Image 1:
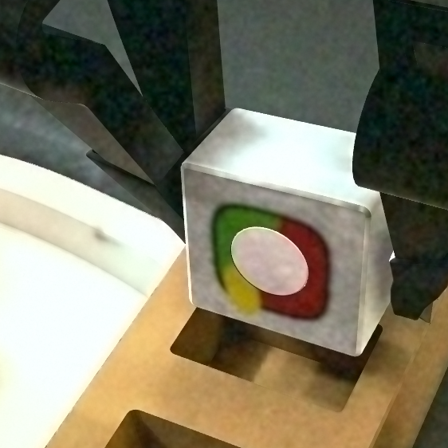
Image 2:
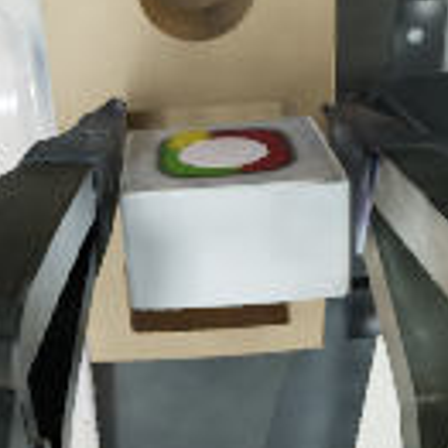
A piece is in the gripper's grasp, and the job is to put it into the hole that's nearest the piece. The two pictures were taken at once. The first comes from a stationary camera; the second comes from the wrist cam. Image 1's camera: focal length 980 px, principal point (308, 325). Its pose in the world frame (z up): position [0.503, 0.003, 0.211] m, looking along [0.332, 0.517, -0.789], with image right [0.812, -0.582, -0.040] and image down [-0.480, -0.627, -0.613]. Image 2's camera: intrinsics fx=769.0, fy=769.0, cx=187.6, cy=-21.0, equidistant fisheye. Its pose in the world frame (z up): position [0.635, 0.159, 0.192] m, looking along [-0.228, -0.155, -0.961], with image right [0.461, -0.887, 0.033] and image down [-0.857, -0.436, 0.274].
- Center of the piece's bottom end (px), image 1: (293, 300)
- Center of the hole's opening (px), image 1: (276, 339)
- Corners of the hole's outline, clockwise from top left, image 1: (219, 272), (384, 326), (341, 413), (167, 352)
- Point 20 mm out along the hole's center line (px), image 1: (269, 278)
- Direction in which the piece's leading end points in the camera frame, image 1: [-0.02, 0.72, 0.69]
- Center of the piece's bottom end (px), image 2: (222, 170)
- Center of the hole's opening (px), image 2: (204, 156)
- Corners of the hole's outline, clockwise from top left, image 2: (107, 112), (295, 101), (294, 196), (117, 207)
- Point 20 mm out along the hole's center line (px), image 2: (209, 205)
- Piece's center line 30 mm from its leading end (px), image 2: (233, 233)
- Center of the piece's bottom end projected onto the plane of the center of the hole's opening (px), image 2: (218, 144)
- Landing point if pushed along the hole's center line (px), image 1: (295, 334)
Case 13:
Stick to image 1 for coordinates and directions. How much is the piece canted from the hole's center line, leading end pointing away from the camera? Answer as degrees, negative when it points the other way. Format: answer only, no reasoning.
-8.2
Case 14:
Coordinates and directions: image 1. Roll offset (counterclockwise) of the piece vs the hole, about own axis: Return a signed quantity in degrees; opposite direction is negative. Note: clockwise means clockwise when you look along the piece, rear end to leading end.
1.2
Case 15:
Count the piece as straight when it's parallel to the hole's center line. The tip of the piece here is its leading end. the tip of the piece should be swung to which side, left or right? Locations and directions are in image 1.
right
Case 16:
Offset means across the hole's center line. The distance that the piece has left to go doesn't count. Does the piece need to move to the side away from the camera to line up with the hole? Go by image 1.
No
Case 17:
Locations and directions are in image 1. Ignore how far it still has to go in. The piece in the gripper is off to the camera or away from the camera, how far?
Away from the camera, 0.8 mm.
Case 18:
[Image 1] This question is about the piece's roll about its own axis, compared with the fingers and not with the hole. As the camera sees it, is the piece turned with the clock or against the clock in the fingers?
against
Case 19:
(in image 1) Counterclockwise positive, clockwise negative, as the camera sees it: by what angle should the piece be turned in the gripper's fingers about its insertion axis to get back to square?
-3.8°
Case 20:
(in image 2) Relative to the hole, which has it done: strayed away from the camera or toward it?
toward
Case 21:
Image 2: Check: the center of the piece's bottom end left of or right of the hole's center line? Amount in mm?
Right, 3.5 mm
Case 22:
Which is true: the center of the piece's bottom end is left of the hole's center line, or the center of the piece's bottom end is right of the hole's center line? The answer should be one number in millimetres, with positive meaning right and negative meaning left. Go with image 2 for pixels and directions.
3.5
